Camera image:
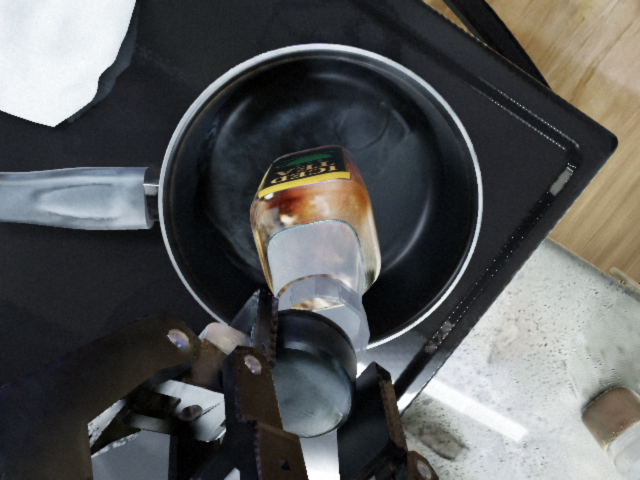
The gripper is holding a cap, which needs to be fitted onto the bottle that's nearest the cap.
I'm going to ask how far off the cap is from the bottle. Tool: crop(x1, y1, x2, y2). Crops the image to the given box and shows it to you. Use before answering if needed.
crop(150, 240, 390, 480)
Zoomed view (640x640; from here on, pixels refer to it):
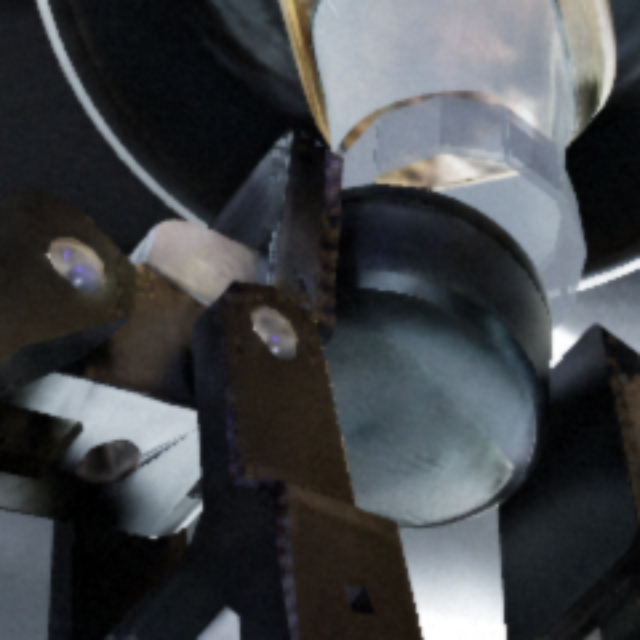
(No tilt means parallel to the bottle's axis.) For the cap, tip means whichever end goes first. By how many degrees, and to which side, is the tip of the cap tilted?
5.0° to the right
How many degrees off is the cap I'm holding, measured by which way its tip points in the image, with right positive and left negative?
5.0°
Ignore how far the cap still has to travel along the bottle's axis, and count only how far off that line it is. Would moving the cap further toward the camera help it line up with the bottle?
Yes
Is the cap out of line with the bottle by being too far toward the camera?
No
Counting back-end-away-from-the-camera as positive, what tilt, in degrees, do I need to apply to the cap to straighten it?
-6.0 degrees
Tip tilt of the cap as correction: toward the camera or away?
As correction, the tip should be tilted 6.0° away from the camera.
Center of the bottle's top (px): (453, 263)
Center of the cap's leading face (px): (404, 309)
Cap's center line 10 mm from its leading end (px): (394, 362)
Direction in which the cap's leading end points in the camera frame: [0.08, -0.44, 0.89]
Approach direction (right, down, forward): [-0.01, -0.35, 0.94]
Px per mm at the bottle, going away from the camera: 6.7
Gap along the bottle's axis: 5.0 mm
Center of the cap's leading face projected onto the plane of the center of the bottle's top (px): (405, 287)
